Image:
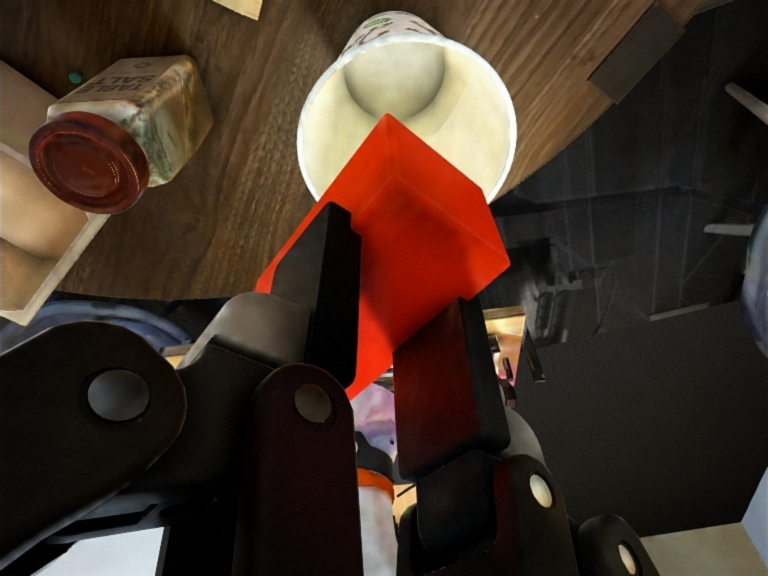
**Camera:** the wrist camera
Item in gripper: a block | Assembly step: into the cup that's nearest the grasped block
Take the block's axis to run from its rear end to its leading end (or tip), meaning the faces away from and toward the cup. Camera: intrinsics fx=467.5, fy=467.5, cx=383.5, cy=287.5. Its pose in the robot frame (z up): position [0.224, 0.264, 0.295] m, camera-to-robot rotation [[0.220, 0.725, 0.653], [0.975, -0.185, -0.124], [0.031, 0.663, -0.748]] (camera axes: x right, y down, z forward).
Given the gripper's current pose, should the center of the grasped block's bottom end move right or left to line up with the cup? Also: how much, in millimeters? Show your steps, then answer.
Leading end at (362, 237), cup at (407, 154)
Gap along the axis ≈ 80.5 mm
Pushed straight in, it lands at (363, 113)
Its miss has a component of 40.6 px left
Scale that way ≈ 2.55 px/mm
Offset = 40.6 / 2.55 = 15.9 mm
=> 15.9 mm right
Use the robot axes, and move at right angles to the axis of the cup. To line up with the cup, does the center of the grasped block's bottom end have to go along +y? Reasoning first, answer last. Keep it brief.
Move right ≈ 15.9 mm, along [0.14, 0.99, 0.00]
Move to the far side ≈ 18.0 mm, along [0.99, -0.14, 0.00]
y: 15.9 × 0.99 + 18.0 × -0.14 = 13.2 mm
=> yes
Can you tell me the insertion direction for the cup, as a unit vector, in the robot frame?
[0.00, 0.00, -1.00]
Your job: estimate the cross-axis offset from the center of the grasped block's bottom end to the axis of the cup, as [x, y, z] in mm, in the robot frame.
[20.0, 13.2, 0.0]
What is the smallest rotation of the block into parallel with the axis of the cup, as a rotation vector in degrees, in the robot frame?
[1, 0, 0]
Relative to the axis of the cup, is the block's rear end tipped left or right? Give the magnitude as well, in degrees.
1 degree right
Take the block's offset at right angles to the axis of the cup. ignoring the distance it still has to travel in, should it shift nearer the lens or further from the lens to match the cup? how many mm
further from the lens, 18.0 mm
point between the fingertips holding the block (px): (378, 276)
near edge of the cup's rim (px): (401, 41)
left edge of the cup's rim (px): (304, 163)
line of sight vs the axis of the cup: 26 degrees
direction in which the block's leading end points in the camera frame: [-0.04, -0.67, 0.75]
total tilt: 1 degree
